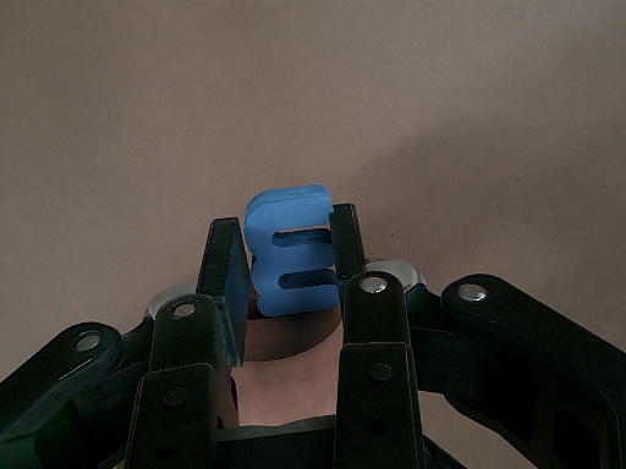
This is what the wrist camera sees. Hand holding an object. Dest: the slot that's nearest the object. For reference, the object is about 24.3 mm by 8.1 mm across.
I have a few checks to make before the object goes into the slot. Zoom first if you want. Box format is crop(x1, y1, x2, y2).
crop(220, 130, 480, 390)
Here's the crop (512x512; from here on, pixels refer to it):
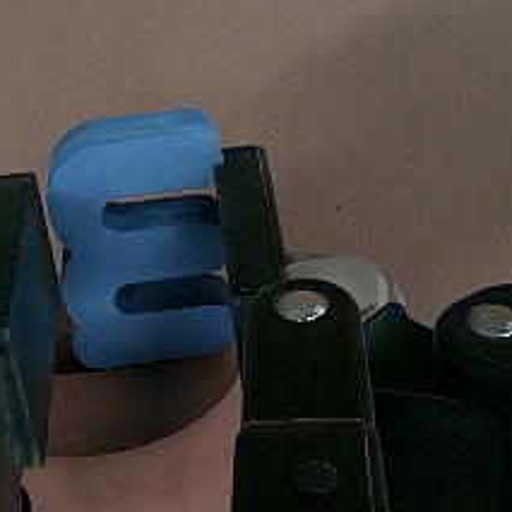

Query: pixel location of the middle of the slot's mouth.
(96, 350)

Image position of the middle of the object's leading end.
(156, 346)

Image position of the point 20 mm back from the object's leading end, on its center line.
(142, 232)

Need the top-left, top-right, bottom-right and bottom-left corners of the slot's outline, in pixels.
(13, 339), (180, 322), (184, 362), (7, 380)

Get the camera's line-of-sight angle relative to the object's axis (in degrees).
53

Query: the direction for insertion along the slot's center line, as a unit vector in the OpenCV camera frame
[0.09, 0.86, 0.51]

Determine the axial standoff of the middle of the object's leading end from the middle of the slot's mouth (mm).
0.7

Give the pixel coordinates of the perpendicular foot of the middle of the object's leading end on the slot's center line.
(95, 346)

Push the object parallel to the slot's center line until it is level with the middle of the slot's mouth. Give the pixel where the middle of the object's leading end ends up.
(157, 350)

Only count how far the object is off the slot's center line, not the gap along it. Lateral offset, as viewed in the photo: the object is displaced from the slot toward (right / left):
Right

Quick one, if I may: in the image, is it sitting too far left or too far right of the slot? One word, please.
right

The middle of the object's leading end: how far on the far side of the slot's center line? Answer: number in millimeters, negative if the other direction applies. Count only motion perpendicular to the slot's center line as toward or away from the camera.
-2.1

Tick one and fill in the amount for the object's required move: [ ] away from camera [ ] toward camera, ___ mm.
Away from camera, 2.1 mm

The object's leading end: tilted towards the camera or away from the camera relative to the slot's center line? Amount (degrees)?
0 degrees
